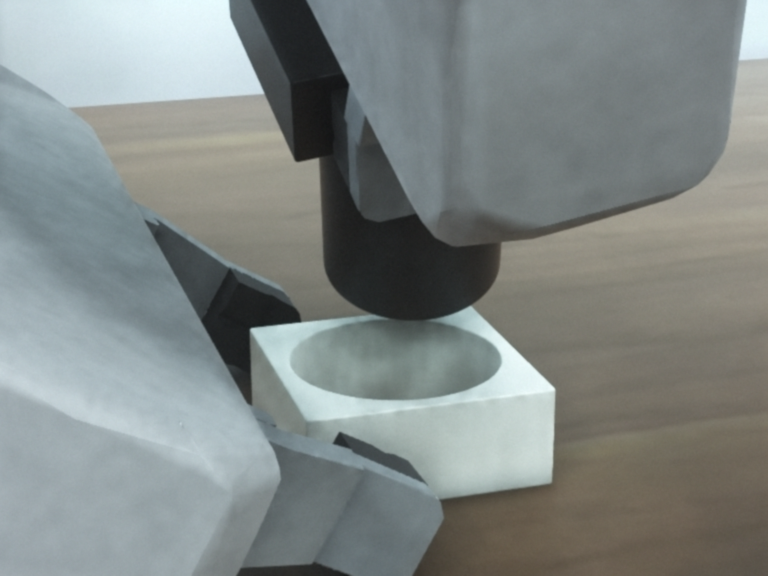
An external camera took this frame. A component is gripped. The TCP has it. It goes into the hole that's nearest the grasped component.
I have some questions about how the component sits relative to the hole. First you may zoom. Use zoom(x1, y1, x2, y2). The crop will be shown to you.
zoom(210, 70, 660, 520)
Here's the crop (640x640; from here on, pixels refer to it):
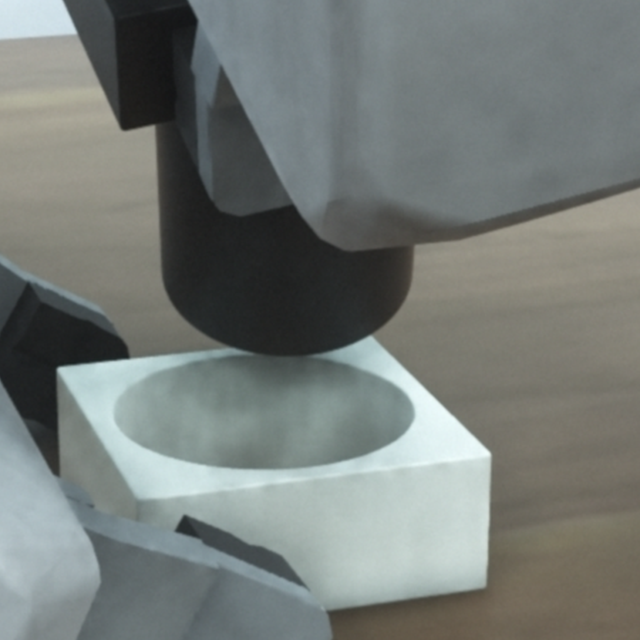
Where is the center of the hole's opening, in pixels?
(263, 408)
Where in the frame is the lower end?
(287, 269)
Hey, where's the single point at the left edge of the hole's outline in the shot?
(112, 408)
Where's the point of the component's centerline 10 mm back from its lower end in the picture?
(287, 217)
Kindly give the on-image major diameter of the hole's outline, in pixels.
302
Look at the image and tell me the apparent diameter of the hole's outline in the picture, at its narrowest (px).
114
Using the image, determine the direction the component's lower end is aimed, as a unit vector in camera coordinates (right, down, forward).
[0.01, 0.71, 0.70]
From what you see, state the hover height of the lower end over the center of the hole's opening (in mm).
12.6
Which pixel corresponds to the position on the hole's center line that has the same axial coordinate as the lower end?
(263, 321)
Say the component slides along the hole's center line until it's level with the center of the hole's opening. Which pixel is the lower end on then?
(286, 351)
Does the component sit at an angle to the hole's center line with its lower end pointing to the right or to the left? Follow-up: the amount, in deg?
0°
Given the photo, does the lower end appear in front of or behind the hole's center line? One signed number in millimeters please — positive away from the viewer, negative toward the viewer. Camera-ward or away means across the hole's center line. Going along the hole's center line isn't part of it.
21.9
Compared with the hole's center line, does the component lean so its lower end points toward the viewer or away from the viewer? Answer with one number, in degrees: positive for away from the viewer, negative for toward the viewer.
25
